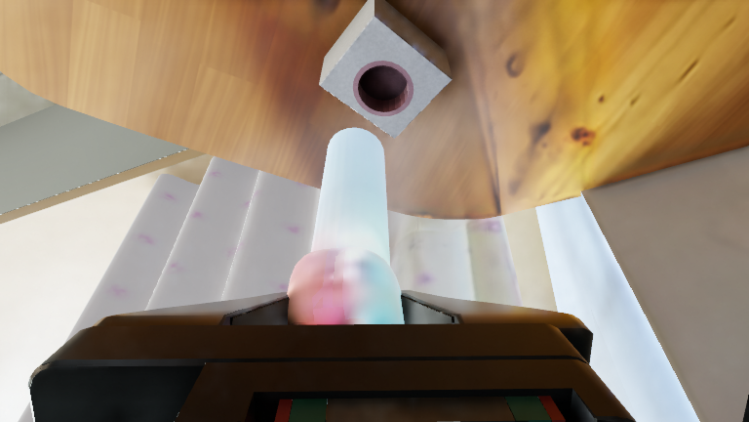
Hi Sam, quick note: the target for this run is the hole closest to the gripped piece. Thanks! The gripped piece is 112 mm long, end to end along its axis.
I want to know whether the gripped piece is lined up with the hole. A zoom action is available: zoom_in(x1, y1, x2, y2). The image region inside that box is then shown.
zoom_in(150, 0, 520, 370)
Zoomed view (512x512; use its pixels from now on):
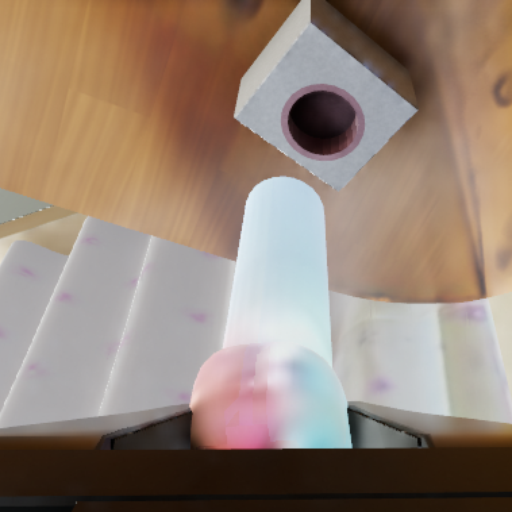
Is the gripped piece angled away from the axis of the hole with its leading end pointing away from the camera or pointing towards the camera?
Away
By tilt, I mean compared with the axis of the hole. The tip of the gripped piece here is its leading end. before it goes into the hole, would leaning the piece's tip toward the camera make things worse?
no
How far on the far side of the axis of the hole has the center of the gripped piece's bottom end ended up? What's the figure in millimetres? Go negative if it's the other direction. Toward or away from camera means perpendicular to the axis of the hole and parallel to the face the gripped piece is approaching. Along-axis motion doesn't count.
3.4
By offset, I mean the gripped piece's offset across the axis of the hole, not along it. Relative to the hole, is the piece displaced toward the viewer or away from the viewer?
Away from the viewer
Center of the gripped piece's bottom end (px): (285, 210)
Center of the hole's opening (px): (322, 123)
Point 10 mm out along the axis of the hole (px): (323, 136)
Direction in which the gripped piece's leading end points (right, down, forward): [0.00, -0.55, 0.83]
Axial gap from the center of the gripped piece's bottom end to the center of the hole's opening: 52.6 mm
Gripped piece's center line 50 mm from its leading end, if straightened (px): (278, 320)
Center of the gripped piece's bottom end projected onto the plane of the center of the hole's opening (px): (289, 131)
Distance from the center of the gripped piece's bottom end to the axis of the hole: 12.5 mm
